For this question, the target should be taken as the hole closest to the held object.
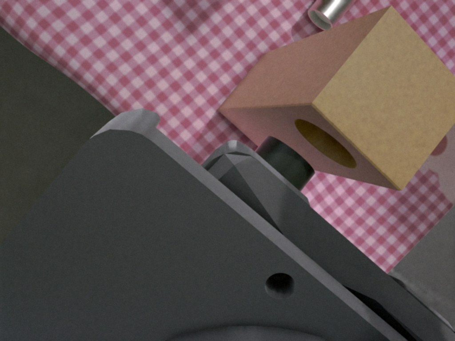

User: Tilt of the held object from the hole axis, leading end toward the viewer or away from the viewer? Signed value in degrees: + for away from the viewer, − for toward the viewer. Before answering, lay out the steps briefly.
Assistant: If it were straight, the held object would be seen about 79° from end-on
It's seen about 79° from end-on
Its back end leans 79 - 79 = 0°
Answer: 0
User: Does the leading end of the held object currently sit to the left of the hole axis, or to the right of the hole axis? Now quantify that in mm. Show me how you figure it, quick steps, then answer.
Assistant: Leading end at [290, 155], hole at [324, 144]
Gap along the axis ≈ 10.2 mm
Pushed straight in, it lands at [308, 132]
Its miss has a component of 19.6 px to the left
Scale that way ≈ 2.88 px/mm
Offset = 19.6 / 2.88 = 6.8 mm
Answer: left, 6.8 mm
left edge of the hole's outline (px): [294, 120]
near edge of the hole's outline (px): [332, 136]
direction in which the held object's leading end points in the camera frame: [0.63, -0.77, 0.09]
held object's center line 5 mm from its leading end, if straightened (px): [281, 166]
